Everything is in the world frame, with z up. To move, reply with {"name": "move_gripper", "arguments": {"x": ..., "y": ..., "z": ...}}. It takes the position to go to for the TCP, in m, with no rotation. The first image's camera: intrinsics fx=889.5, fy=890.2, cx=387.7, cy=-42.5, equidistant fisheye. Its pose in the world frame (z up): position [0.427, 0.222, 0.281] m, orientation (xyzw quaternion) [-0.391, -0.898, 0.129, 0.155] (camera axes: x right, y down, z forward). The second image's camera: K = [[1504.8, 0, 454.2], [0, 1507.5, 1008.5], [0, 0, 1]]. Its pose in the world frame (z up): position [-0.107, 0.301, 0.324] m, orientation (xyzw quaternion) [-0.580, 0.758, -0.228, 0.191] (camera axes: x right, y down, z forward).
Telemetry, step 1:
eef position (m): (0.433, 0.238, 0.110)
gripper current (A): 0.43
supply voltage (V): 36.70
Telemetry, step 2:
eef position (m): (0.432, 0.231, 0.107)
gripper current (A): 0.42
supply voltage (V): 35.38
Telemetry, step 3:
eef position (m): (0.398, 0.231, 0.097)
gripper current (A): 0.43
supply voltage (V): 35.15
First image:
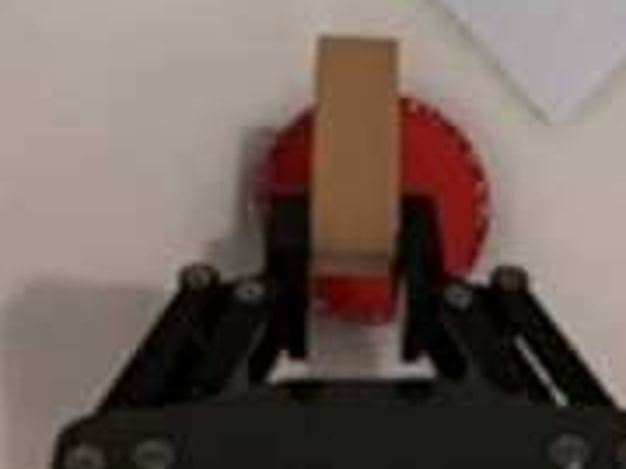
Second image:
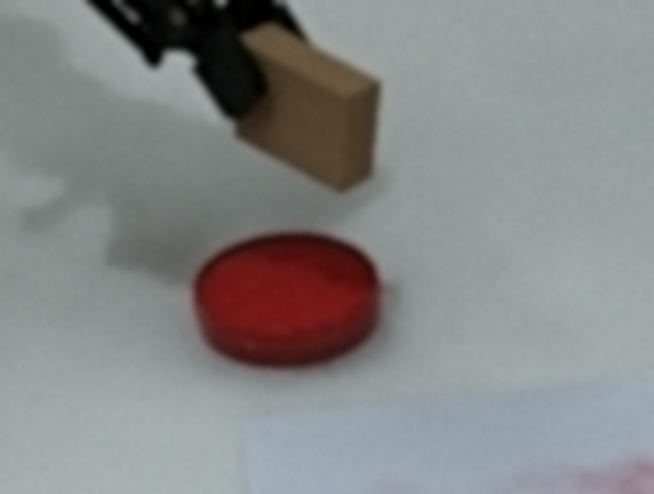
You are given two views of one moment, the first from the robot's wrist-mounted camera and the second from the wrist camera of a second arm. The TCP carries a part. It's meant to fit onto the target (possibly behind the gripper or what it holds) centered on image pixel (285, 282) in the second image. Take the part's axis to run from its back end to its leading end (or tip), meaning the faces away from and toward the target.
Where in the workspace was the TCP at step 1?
(0.433, 0.238, 0.110)

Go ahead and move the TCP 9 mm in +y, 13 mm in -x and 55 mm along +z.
{"name": "move_gripper", "arguments": {"x": 0.385, "y": 0.240, "z": 0.152}}
